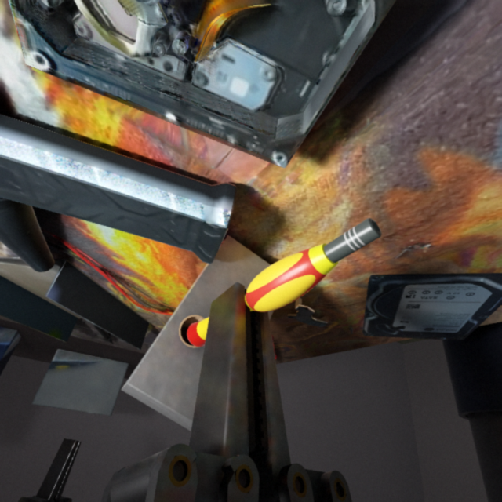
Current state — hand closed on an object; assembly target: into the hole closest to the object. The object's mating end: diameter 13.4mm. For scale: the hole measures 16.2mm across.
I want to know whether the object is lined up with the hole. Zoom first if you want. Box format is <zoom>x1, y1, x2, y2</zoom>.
<zoom>120, 280, 220, 380</zoom>
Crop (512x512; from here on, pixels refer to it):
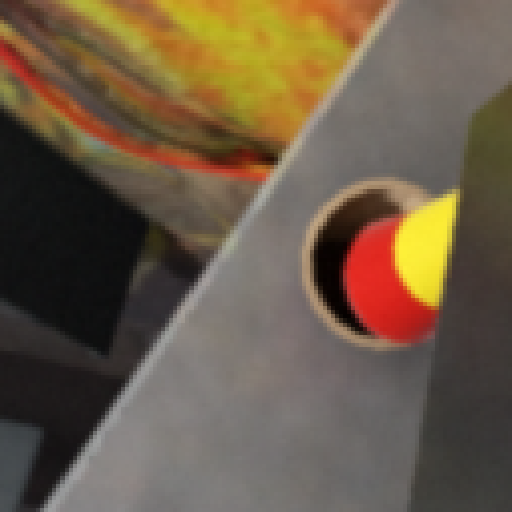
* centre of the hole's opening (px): [385, 261]
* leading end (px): [392, 285]
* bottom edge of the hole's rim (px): [378, 339]
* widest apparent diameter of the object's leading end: 124 px
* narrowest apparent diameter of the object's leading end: 102 px
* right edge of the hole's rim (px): [457, 269]
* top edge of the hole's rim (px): [392, 188]
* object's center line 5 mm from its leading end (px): [418, 270]
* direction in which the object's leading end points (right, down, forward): [-0.64, 0.49, 0.59]
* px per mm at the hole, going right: 8.9
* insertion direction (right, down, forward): [-0.42, 0.44, 0.80]
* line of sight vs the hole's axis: 19°
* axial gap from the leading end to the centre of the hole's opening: 5 mm
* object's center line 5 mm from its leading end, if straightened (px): [405, 275]
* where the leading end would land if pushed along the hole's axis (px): [381, 294]

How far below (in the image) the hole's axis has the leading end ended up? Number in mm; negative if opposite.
3

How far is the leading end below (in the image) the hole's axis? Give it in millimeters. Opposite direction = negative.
3

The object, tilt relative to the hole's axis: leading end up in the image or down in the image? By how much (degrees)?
down, 8°

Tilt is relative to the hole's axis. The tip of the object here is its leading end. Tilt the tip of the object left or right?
Right

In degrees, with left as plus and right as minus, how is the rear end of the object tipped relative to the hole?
-16°
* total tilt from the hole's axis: 18°
